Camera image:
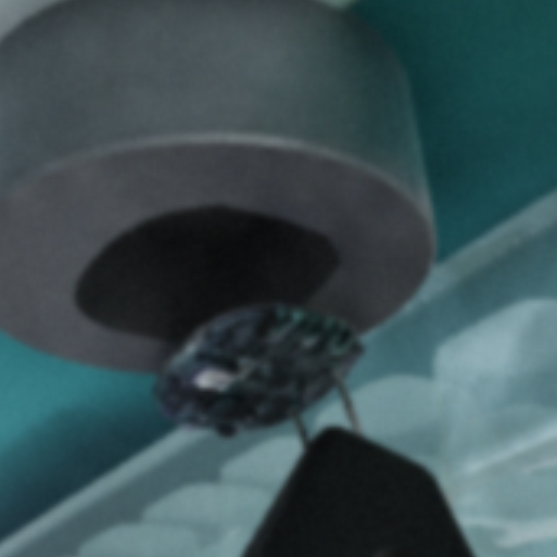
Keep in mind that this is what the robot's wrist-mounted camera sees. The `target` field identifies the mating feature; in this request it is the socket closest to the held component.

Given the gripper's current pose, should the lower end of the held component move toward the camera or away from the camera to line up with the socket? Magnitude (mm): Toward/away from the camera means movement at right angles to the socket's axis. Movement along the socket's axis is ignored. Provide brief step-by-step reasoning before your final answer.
Leading end at [256, 368], socket at [205, 282]
Gap along the axis ≈ 2.0 mm
Pushed straight in, it lands at [255, 352]
Its miss has a component of 73.4 px away from the camera
Scale that way ≈ 4.25 px/mm
Offset = 73.4 / 4.25 = 17.3 mm
Answer: Toward, 17.3 mm
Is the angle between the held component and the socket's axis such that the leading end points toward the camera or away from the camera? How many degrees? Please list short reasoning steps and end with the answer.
If it were straight, the held component would be seen about 66° from end-on
It's seen about 58° from end-on
Its back end leans 66 - 58 = 8° toward the camera, so its leading end points away from the camera
Answer: Away, 8 degrees
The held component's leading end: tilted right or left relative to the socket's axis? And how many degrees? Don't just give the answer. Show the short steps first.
Leading end at [256, 368]
10 mm back along its center line: [270, 446]
If it were straight, that would be at [263, 453]
The difference has a component of 7.7 px right
At about 9.33 px/mm, that's 7.7 / 9.33 = 0.8 mm
Its back end leans asin(0.8 / 10) = 5° that way, so its leading end points left
Answer: Left, 5 degrees
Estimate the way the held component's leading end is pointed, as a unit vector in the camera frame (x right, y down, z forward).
[-0.20, -0.80, 0.56]
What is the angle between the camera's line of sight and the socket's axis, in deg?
61 degrees
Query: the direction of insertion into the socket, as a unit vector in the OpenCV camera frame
[-0.11, -0.89, 0.44]
